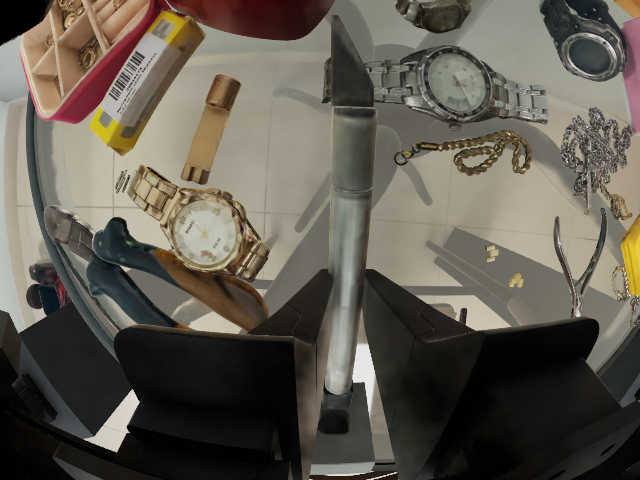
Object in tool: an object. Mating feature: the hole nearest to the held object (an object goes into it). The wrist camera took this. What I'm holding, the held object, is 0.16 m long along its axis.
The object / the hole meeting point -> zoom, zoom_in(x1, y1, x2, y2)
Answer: zoom_in(260, 310, 420, 470)
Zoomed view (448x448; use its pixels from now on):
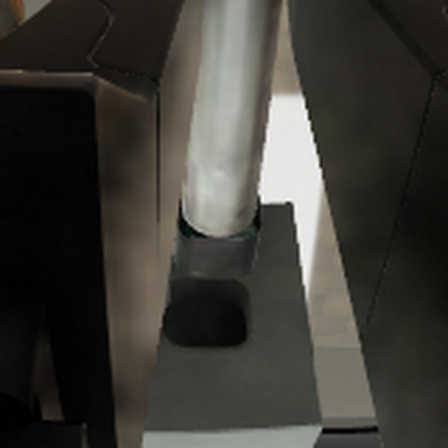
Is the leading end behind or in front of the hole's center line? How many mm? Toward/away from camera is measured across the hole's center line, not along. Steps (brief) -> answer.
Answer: Leading end at (214, 251), hole at (206, 312)
Gap along the axis ≈ 21.0 mm
Pushed straight in, it lands at (208, 302)
Its miss has a component of 9.5 px away from the viewer
Scale that way ≈ 4.21 px/mm
Offset = 9.5 / 4.21 = 2.3 mm
=> 2.3 mm behind
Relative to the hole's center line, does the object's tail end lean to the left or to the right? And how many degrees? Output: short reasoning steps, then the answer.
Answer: Leading end at (214, 251)
50 mm back along its center line: (230, 63)
If it were straight, that would be at (236, 69)
The difference has a component of 5.7 px to the left
At about 7.05 px/mm, that's 5.7 / 7.05 = 0.8 mm
Its tail end leans asin(0.8 / 50) = 1° that way, so its leading end points to the right
=> 1° left
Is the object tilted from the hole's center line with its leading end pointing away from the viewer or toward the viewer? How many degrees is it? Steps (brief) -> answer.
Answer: If it were straight, the object would be seen about 31° from end-on
It's seen about 33° from end-on
Its tail end leans 33 - 31 = 2° away from the viewer, so its leading end points toward the viewer
=> 2° toward
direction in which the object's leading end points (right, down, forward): [-0.01, 0.89, 0.46]
